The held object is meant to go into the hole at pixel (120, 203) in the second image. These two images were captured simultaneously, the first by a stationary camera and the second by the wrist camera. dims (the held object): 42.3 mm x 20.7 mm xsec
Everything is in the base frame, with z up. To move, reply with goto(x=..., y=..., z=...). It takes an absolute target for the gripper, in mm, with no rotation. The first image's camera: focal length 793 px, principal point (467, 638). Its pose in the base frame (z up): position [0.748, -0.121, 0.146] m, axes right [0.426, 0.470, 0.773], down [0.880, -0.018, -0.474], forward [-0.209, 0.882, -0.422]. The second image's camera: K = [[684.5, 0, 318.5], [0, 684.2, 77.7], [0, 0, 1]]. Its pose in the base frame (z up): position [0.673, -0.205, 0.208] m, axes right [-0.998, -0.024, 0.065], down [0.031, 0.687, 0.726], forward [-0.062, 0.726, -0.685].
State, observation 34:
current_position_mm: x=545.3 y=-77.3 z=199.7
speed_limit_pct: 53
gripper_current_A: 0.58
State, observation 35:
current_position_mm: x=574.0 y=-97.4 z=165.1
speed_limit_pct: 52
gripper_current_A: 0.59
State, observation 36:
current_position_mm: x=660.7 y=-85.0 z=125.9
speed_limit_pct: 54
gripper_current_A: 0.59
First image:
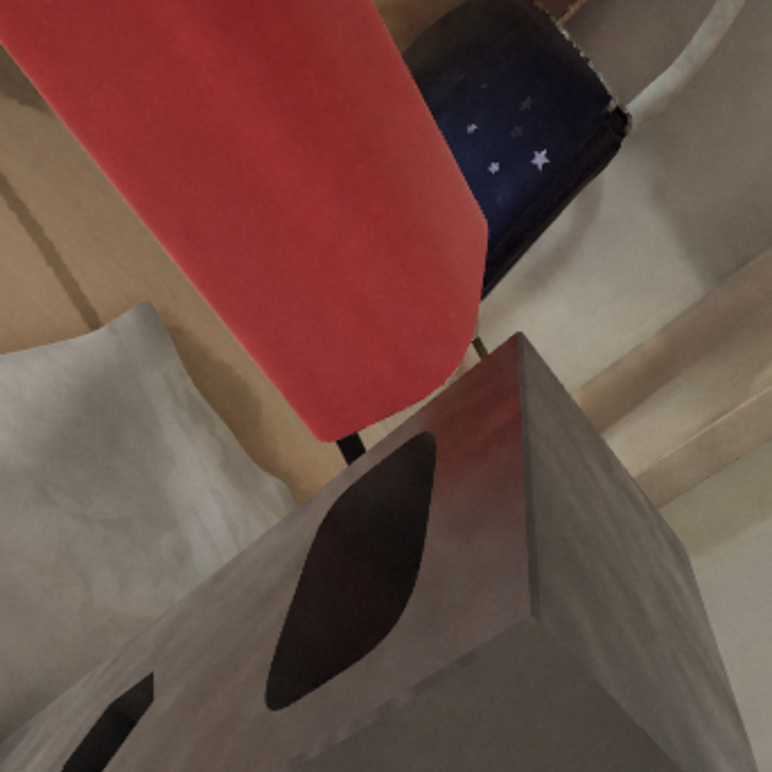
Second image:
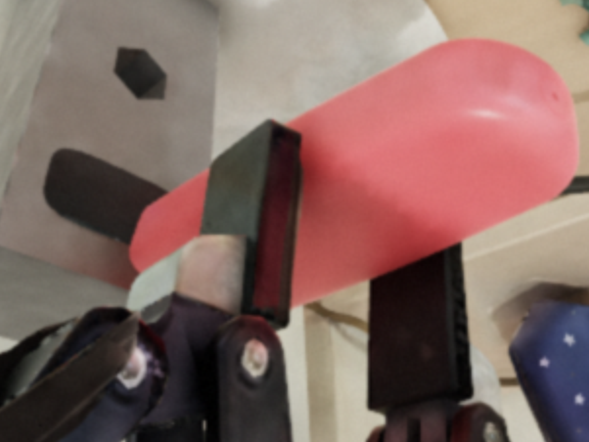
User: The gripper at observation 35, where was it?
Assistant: x=574.0 y=-97.4 z=165.1
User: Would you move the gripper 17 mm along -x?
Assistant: goto(x=643.7, y=-85.0, z=125.9)
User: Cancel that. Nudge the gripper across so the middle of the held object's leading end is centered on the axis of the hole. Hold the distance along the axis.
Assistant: goto(x=675.1, y=-99.4, z=110.5)
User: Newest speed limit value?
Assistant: 54%
